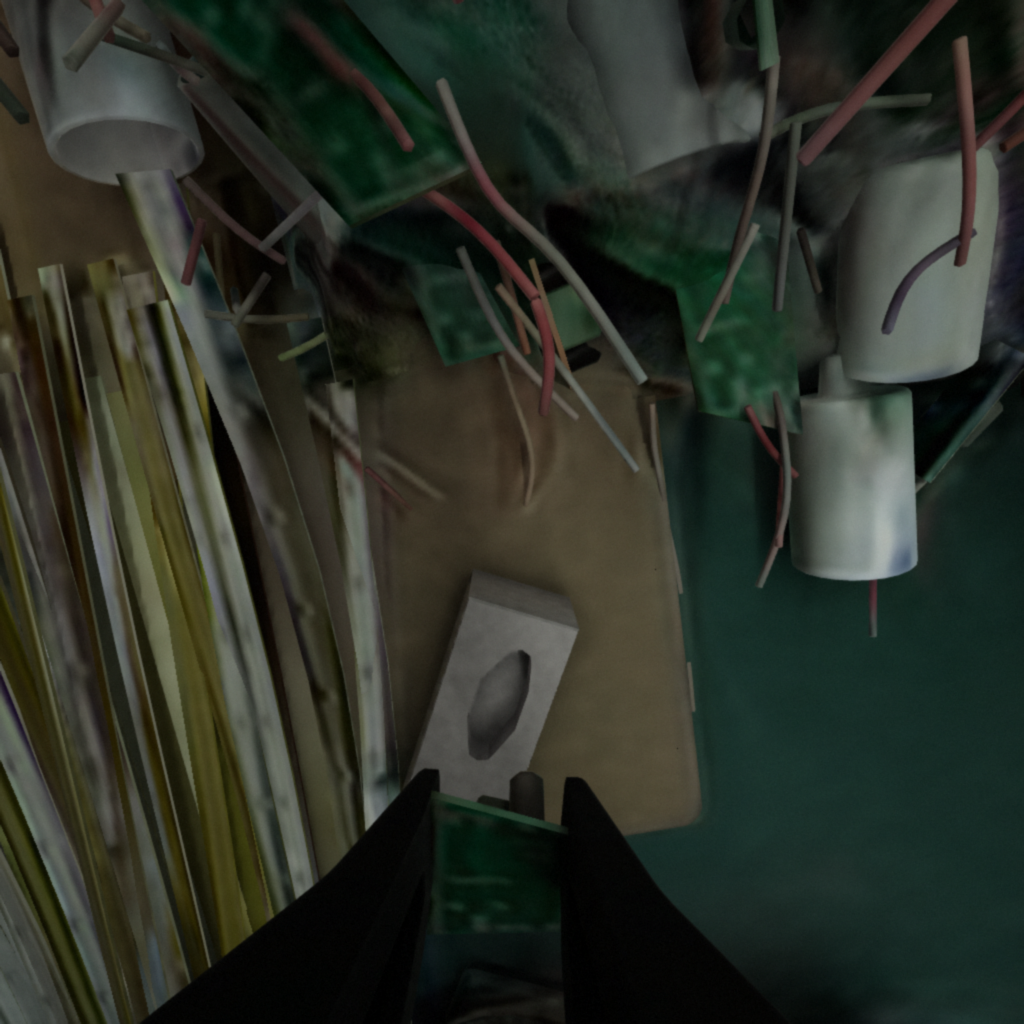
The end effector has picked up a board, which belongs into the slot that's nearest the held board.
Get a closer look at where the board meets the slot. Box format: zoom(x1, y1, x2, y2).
zoom(350, 570, 760, 980)
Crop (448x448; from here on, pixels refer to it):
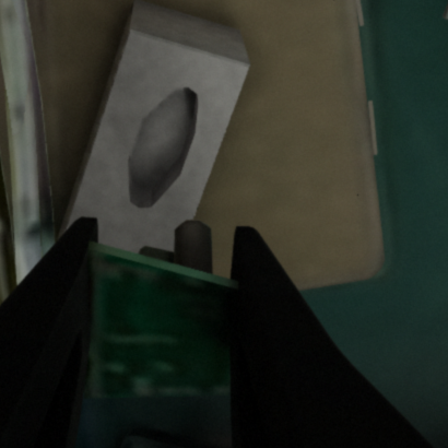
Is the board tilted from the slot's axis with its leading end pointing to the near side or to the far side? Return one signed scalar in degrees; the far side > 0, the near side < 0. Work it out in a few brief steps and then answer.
Leading end at (162, 269)
10 mm back along its center line: (163, 332)
If it were straight, that would be at (162, 317)
The difference has a component of 17.4 px to the far side
At about 5.64 px/mm, that's 17.4 / 5.64 = 3.1 mm
Its tail end leans asin(3.1 / 10) = 18° that way, so its leading end points to the near side
So: -18
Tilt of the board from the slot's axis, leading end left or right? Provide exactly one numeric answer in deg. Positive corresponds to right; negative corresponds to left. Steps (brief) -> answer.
Leading end at (162, 269)
10 mm back along its center line: (163, 332)
If it were straight, that would be at (162, 317)
The difference has a component of 1.3 px right
At about 6.67 px/mm, that's 1.3 / 6.67 = 0.2 mm
Its tail end leans asin(0.2 / 10) = 1° that way, so its leading end points left
So: -1
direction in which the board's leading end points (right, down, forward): [-0.03, -0.51, 0.86]
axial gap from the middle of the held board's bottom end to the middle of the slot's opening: 37.7 mm
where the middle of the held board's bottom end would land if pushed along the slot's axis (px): (163, 147)
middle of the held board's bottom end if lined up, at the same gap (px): (159, 271)
